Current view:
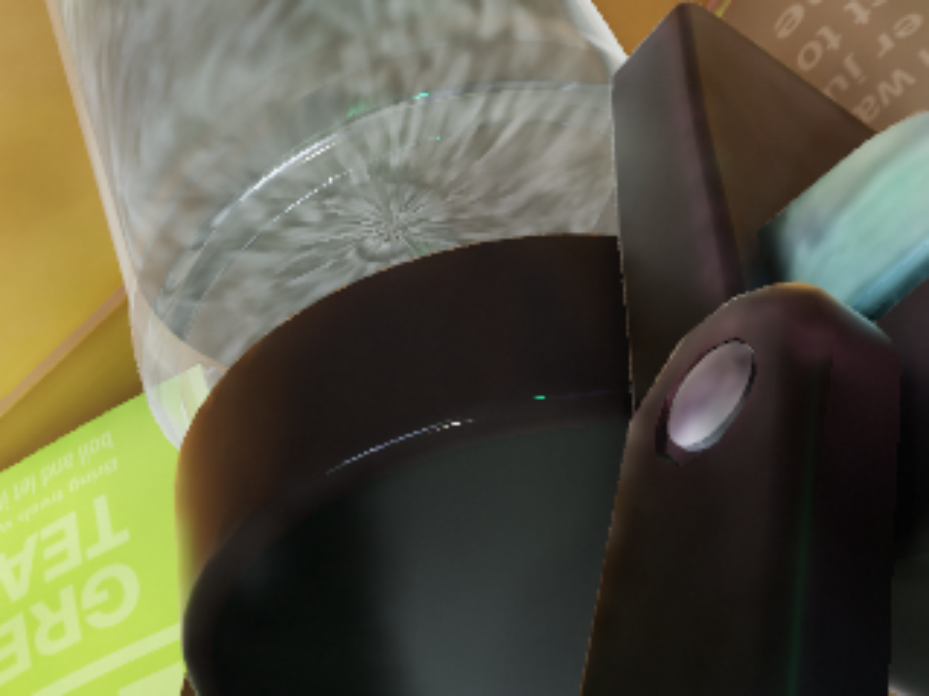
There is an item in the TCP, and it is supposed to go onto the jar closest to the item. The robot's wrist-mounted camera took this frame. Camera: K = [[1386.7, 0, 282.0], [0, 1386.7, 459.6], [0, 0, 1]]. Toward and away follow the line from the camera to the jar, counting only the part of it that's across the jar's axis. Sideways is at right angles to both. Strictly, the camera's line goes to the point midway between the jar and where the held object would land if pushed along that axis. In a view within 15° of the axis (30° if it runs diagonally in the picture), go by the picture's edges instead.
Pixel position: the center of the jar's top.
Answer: (440, 335)
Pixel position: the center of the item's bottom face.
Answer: (498, 479)
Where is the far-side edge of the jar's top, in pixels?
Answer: (501, 472)
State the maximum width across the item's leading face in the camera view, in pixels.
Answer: 668
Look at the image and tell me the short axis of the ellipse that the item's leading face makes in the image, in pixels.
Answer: 404
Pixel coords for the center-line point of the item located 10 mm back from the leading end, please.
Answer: (526, 599)
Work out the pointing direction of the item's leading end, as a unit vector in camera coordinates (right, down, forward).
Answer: [-0.08, -0.77, 0.63]
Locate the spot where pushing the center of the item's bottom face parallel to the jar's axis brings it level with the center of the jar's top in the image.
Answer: (436, 338)
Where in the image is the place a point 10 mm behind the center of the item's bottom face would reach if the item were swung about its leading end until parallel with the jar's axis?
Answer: (552, 601)
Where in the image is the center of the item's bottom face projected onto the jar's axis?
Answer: (503, 476)
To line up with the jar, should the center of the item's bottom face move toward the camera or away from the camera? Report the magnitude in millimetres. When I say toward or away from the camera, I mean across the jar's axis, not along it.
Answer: 0 mm
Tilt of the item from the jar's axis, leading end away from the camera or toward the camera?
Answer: away
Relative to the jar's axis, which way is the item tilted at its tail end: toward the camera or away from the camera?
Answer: toward
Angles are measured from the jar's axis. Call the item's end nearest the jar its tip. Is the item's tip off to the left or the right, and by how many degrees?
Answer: The right, 8°
